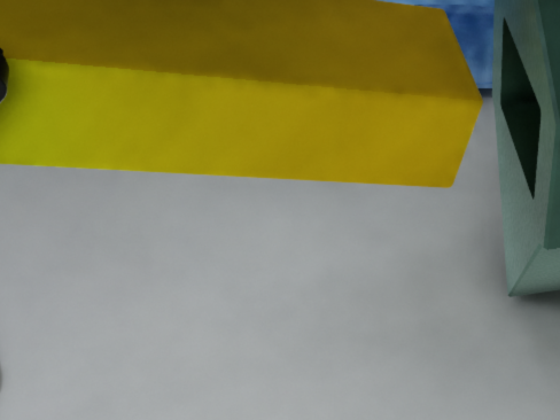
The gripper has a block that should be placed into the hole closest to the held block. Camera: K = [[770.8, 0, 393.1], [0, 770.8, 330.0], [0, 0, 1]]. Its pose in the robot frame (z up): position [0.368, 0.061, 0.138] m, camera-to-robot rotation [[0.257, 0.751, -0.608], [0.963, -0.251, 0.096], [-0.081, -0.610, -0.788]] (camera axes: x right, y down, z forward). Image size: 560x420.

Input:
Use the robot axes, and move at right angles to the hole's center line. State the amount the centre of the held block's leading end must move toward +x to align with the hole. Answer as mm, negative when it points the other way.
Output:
+1
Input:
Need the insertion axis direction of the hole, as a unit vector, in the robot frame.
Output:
[0.14, 0.99, 0.00]
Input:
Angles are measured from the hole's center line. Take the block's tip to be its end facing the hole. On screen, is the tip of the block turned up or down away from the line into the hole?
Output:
down
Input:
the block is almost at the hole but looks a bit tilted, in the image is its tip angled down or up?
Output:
its tip is angled down.
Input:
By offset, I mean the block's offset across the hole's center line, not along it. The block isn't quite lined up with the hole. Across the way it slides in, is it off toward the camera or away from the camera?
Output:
toward
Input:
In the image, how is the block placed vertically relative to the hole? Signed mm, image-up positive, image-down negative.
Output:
+3 mm
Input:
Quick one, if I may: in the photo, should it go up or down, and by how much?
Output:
Down, 3 mm
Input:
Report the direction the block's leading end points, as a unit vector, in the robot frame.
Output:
[0.06, 0.95, -0.31]
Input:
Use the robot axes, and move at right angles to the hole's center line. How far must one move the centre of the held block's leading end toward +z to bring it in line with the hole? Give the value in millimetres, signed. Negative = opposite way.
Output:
-4
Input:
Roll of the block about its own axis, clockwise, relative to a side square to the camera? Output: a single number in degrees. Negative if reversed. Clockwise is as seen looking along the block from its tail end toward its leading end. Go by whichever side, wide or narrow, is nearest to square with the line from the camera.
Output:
+33
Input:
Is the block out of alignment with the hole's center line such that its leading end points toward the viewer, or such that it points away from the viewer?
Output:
away
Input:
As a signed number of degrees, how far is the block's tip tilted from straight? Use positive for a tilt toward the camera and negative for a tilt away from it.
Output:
-14°
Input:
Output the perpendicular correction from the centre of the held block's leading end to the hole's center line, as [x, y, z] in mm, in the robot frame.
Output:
[0.7, -0.1, -3.6]
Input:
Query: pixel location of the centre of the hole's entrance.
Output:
(518, 107)
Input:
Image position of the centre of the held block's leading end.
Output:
(449, 97)
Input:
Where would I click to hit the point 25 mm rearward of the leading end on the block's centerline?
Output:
(308, 85)
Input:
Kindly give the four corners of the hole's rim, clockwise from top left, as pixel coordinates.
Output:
(503, 14), (541, 110), (533, 202), (500, 104)
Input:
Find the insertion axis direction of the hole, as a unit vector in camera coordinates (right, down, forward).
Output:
[0.99, -0.14, 0.01]
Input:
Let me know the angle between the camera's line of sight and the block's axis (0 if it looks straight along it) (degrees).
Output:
70
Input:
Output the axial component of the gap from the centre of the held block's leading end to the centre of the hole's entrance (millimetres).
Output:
12
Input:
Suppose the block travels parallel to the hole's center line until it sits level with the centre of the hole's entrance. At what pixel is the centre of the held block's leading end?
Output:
(518, 87)
